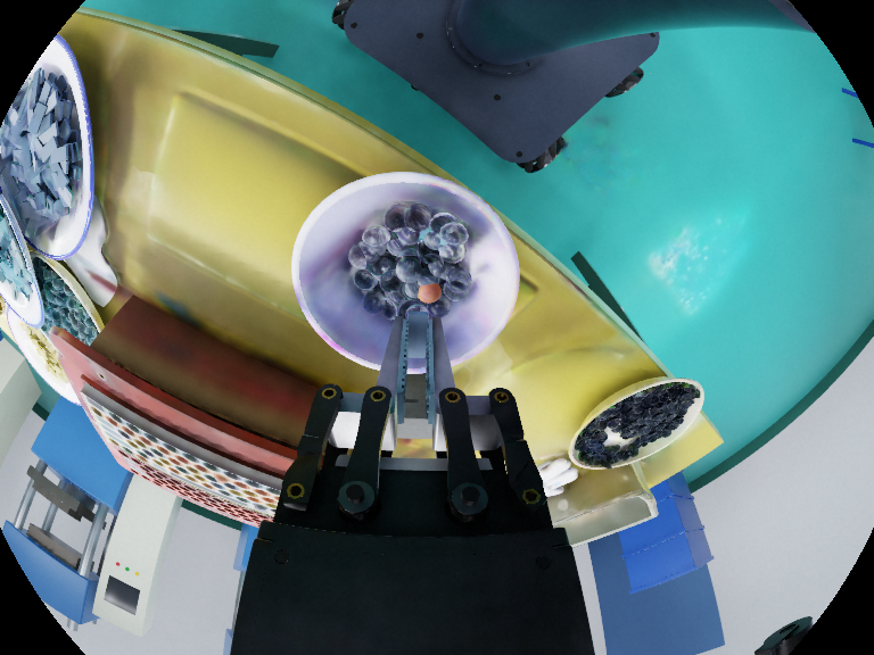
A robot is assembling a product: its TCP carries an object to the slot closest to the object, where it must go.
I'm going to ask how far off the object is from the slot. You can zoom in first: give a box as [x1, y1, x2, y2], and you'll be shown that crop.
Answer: [360, 290, 500, 430]
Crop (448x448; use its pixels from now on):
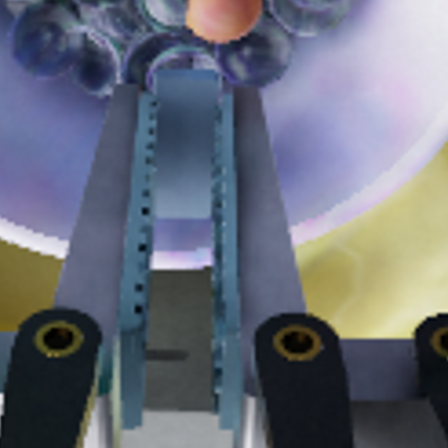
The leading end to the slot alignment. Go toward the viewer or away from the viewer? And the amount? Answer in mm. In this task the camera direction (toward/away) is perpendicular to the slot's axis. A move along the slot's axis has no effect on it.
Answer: Toward, 4.2 mm
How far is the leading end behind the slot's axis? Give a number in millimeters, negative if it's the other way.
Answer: 4.2
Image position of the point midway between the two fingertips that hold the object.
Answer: (185, 148)
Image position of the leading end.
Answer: (183, 215)
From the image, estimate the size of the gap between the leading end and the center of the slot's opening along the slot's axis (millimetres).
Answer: 40.1 mm
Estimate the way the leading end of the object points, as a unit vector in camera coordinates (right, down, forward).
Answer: [-0.06, 0.78, 0.62]
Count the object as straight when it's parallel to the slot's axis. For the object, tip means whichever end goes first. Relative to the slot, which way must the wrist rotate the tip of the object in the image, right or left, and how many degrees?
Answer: Left, 3 degrees
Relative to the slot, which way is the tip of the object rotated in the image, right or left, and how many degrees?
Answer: Right, 3 degrees
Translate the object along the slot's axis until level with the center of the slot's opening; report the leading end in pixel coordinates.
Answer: (170, 341)
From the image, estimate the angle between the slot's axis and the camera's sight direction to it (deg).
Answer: 37°
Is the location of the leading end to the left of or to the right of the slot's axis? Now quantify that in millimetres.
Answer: Right, 2.2 mm
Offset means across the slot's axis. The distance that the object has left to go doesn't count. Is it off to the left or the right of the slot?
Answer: right
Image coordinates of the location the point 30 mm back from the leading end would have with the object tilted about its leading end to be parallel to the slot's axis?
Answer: (195, 96)
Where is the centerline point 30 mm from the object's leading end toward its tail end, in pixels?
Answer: (186, 92)
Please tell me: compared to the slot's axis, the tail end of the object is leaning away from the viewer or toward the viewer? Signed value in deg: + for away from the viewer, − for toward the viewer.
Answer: 1
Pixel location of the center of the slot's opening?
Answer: (159, 355)
